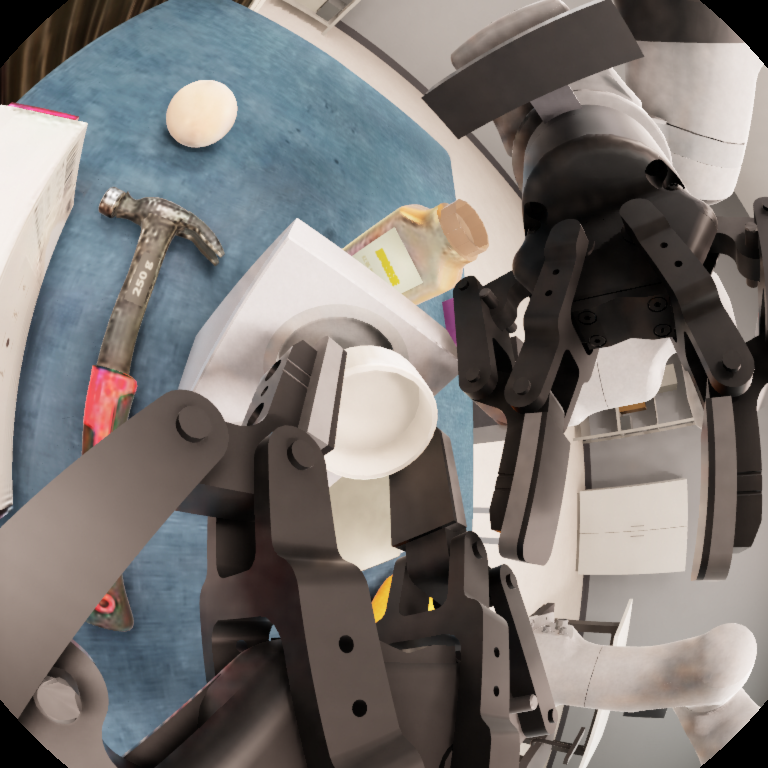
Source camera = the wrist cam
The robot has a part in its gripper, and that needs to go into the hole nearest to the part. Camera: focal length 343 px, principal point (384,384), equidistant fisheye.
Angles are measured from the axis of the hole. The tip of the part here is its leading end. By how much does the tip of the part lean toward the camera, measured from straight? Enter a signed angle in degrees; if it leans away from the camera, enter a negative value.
-11°
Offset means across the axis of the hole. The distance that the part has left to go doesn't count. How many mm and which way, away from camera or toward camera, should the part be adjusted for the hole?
1.0 mm toward the camera.
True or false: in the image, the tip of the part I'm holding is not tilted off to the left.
False
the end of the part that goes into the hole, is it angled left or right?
left
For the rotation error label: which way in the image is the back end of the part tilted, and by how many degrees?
Right, 4°
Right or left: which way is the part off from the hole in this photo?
It's off to the right.
